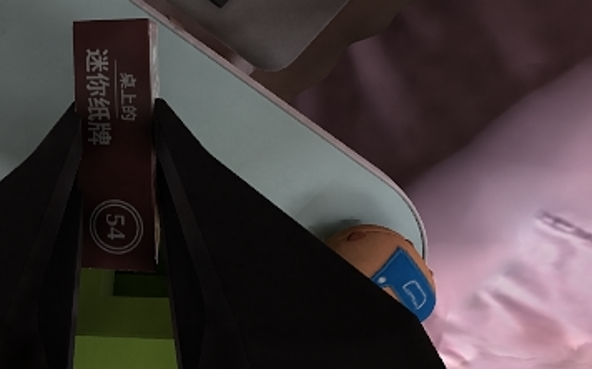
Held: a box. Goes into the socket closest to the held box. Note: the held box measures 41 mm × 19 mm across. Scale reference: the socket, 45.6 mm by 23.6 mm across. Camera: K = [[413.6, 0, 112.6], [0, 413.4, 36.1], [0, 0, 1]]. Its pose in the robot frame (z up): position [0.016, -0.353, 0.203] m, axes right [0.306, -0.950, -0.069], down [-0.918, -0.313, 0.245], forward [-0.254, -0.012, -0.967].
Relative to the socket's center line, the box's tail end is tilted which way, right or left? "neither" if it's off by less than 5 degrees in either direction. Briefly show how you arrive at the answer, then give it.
Leading end at [127, 231]
50 mm back along its center line: [122, 60]
If it were straight, that would be at [120, 69]
The difference has a component of 1.6 px right
At about 3.6 px/mm, that's 1.6 / 3.6 = 0.4 mm
Its tail end leans asin(0.4 / 50) = 0° that way
=> neither

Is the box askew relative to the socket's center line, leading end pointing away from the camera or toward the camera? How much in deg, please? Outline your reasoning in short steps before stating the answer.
If it were straight, the box would be seen about 51° from end-on
It's seen about 64° from end-on
Its tail end leans 64 - 51 = 13° away from the camera, so its leading end points toward the camera
=> 13 degrees toward

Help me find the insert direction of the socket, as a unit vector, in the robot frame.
[-0.94, -0.35, 0.00]

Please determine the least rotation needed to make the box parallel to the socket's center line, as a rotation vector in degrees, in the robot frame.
[5, -13, 0]

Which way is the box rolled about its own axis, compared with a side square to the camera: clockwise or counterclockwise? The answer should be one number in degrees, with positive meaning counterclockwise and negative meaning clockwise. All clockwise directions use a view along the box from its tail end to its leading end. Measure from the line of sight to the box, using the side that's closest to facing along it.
-8

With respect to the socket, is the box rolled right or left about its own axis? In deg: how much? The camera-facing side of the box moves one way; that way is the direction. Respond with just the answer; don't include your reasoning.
4 degrees left

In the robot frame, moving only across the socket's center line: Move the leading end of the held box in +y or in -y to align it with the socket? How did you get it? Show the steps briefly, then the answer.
Move right ≈ 3.0 mm, along [0.35, -0.94, -0.05]
Move away from the camera ≈ 27.3 mm, along [-0.02, 0.05, -1.00]
y: 3.0 × -0.94 + 27.3 × 0.05 = -1.5 mm
=> -y

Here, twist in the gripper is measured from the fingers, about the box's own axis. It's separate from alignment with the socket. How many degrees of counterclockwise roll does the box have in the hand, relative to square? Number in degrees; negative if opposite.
-8

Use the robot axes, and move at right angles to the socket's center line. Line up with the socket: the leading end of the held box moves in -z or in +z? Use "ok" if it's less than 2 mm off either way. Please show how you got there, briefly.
Move right ≈ 3.0 mm, along [0.35, -0.94, -0.05]
Move away from the camera ≈ 27.3 mm, along [-0.02, 0.05, -1.00]
z: 3.0 × -0.05 + 27.3 × -1.0 = -27.4 mm
=> -z

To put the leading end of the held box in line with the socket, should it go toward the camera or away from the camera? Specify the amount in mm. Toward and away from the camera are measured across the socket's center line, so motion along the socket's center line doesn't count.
27.3 mm away

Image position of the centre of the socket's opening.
[137, 245]

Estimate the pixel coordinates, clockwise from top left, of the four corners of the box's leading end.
[107, 201], [162, 203], [156, 273], [79, 269]

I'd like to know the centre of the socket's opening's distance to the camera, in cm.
17.3 cm

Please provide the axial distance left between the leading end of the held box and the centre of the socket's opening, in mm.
28.4

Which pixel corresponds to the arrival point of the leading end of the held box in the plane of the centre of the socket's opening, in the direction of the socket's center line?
[130, 309]
